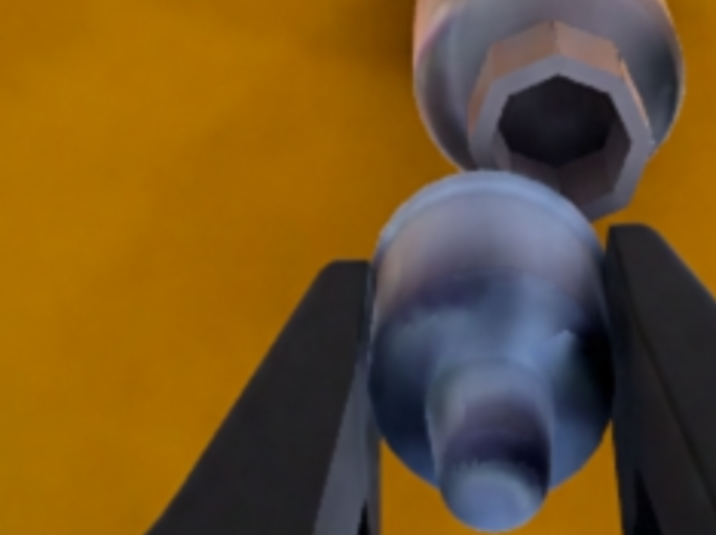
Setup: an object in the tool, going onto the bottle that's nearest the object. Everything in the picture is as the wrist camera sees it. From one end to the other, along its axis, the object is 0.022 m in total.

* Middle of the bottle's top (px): (560, 143)
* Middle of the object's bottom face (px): (491, 282)
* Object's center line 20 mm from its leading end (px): (495, 470)
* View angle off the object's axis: 30°
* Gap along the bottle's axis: 1.7 mm
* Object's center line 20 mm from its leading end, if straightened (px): (495, 444)
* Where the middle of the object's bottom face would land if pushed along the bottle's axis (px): (491, 271)
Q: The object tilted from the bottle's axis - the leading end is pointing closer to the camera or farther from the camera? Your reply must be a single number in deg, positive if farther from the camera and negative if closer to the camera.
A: -5
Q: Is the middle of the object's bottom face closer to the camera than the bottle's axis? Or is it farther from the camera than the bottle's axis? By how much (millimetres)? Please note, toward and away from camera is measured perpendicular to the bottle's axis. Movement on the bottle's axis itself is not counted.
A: Farther, 8.9 mm
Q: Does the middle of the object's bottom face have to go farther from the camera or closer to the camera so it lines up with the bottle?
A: Closer
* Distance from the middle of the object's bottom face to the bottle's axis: 10.5 mm
